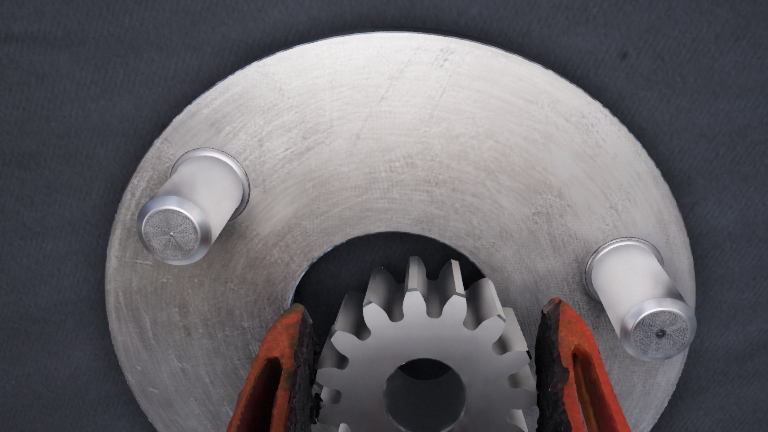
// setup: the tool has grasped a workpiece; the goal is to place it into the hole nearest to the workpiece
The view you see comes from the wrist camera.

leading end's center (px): (424, 347)
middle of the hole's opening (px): (394, 331)
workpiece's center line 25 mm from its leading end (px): (424, 396)
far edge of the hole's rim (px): (392, 418)
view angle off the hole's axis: 32°
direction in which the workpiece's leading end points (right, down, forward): [0.06, -0.18, 0.98]
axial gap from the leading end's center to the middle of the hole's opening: 8.0 mm
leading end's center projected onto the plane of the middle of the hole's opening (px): (424, 328)
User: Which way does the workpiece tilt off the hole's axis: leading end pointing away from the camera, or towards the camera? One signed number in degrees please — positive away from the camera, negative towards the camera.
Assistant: 12
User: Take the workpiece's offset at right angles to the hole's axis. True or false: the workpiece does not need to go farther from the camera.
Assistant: False
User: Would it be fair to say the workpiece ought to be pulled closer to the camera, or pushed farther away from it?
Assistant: pushed
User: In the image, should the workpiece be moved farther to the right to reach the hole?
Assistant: No
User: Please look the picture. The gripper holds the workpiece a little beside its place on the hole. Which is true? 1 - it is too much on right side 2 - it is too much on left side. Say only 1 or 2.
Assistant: 1
